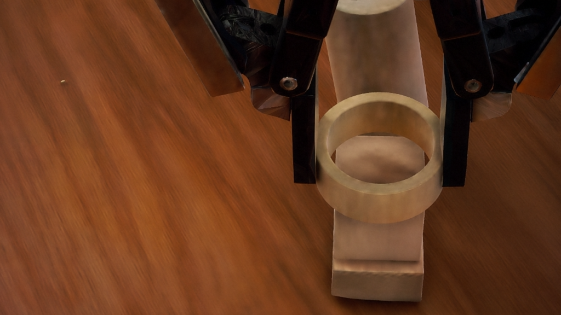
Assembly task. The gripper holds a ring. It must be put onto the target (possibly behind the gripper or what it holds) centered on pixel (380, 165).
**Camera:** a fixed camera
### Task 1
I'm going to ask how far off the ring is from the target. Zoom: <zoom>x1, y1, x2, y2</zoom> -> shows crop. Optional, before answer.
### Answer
<zoom>270, 90, 460, 280</zoom>
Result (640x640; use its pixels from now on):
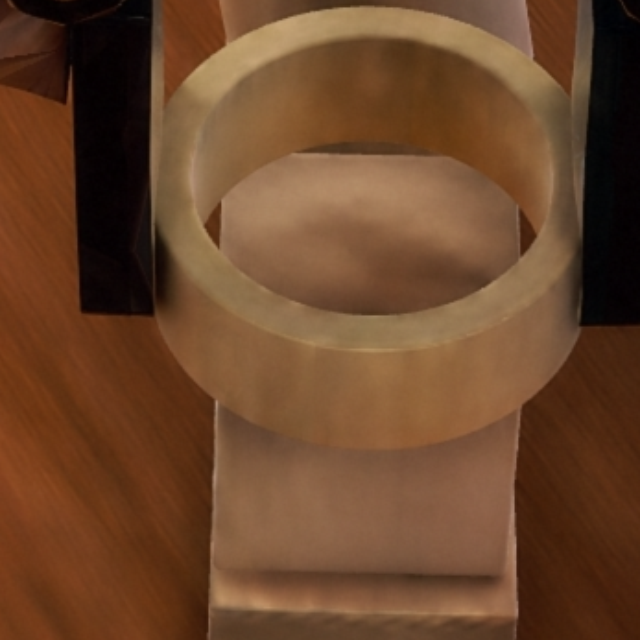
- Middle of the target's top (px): (371, 254)
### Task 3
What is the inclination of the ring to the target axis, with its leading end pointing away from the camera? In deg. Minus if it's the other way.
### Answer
7
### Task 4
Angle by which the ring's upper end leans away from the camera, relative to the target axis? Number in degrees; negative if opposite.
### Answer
-7
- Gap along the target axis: 5.3 mm
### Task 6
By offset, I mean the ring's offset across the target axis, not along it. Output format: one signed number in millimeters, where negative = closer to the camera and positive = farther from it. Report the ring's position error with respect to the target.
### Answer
-8.8
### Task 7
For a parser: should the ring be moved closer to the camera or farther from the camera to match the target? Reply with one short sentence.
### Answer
It should be moved farther from the camera.
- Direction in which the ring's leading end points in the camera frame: [0.03, 0.64, 0.77]
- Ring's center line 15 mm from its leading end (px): (371, 173)
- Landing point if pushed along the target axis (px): (366, 320)
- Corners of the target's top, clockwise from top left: (221, 148), (518, 154), (527, 366), (217, 360)
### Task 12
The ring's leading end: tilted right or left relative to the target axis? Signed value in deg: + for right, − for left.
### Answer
1
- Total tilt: 7°
